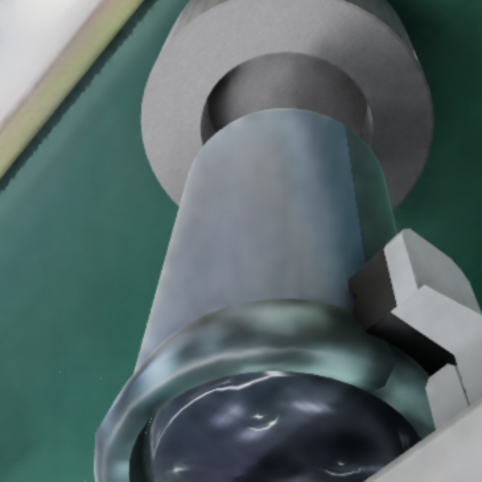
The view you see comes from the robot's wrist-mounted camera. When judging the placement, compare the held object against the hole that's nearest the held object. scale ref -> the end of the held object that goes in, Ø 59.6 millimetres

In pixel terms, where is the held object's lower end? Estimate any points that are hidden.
(286, 193)
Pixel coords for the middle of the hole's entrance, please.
(286, 132)
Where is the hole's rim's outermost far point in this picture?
(284, 205)
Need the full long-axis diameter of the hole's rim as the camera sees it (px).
173 px
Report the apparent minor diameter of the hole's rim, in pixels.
152 px
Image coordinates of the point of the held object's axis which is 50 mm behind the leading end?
(283, 307)
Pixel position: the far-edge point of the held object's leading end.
(283, 271)
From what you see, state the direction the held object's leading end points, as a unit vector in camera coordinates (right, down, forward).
[0.03, -0.42, 0.91]
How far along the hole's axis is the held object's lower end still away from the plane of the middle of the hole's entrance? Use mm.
45.2 mm
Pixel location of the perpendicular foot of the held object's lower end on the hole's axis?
(284, 202)
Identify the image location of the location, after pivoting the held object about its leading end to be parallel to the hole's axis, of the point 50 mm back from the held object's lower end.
(282, 309)
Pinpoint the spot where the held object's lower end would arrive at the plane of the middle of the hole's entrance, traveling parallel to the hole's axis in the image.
(287, 124)
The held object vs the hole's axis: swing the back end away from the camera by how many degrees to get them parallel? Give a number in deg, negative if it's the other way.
1
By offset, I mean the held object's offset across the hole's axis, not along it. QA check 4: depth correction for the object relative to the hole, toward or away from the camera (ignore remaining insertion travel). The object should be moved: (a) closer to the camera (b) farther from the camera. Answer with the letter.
b
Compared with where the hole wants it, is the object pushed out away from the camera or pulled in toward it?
Pulled in
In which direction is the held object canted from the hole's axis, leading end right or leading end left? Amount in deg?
0°
